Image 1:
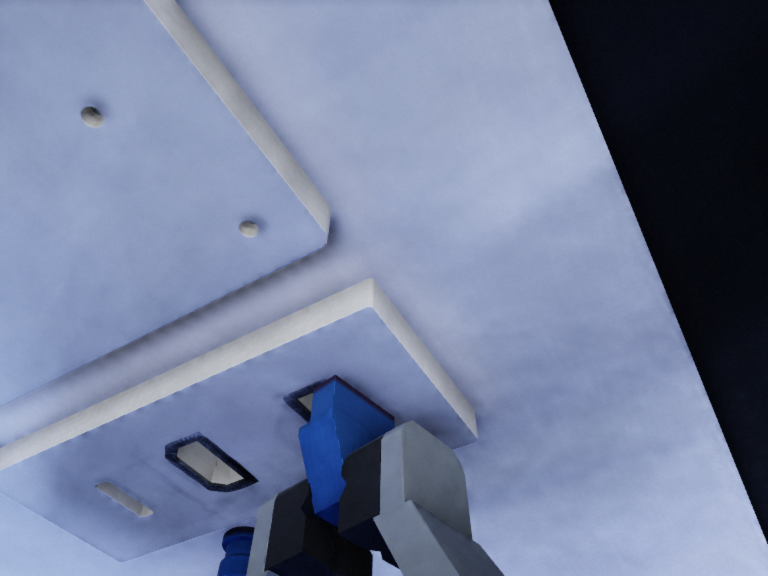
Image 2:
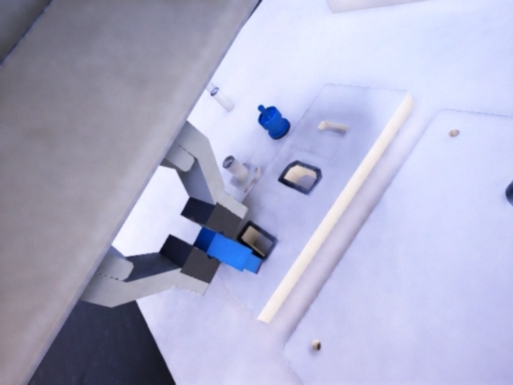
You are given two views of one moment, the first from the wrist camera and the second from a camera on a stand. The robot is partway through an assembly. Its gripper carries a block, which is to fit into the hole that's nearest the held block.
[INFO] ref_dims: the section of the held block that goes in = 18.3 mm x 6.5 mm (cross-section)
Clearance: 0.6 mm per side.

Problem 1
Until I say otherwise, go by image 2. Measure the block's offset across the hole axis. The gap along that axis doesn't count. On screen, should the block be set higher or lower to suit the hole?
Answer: higher

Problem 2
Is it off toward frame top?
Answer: No

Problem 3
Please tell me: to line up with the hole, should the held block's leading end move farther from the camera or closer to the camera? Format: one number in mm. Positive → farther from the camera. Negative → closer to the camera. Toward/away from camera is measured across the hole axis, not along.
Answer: +4.8

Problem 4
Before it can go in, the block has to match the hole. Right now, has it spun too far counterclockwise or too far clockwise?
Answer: counterclockwise

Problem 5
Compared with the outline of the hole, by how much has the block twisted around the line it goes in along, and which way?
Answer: Anticlockwise, 11.5°.
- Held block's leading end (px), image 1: [354, 403]
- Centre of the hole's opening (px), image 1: [333, 418]
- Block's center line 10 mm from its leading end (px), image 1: [353, 441]
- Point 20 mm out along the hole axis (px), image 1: [327, 496]
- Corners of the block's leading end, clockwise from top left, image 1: [313, 388], [335, 374], [394, 417], [372, 430]
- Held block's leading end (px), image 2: [246, 260]
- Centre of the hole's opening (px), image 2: [256, 239]
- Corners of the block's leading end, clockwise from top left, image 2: [236, 247], [263, 260], [257, 274], [230, 260]
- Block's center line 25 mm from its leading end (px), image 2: [206, 240]
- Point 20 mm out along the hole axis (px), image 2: [228, 222]
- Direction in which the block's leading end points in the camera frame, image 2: [0.59, 0.46, 0.67]
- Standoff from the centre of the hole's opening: 4.0 mm
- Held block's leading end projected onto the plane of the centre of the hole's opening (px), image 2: [251, 263]
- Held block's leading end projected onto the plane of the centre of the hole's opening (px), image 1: [355, 389]

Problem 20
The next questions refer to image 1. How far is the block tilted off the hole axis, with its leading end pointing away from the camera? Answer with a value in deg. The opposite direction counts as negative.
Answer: +0.8

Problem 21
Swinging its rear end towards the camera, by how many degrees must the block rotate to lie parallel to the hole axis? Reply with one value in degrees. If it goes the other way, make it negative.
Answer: -0.8

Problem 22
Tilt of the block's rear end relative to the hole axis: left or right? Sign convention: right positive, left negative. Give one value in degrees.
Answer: +0.6

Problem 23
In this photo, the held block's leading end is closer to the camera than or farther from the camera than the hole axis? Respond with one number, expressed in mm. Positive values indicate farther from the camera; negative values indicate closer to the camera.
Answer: -10.4
